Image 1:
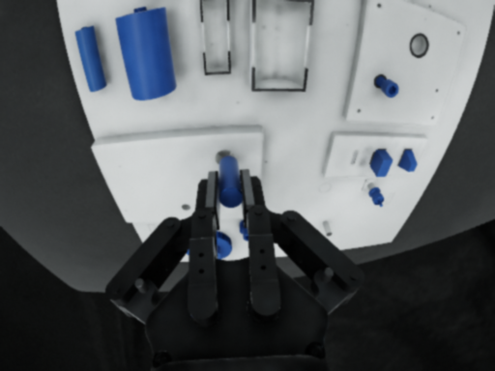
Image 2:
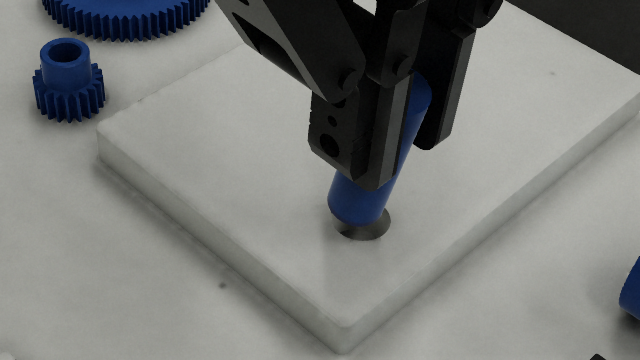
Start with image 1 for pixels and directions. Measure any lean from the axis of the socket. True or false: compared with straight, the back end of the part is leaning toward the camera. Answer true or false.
true
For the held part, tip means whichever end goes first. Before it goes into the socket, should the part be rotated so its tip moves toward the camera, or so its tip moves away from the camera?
It should be rotated so its tip moves toward the camera.
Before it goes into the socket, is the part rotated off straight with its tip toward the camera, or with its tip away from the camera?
It's rotated with its tip away from the camera.
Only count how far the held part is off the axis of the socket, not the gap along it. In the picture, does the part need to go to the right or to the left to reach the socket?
It needs to go to the left.
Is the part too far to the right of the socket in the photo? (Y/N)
Y
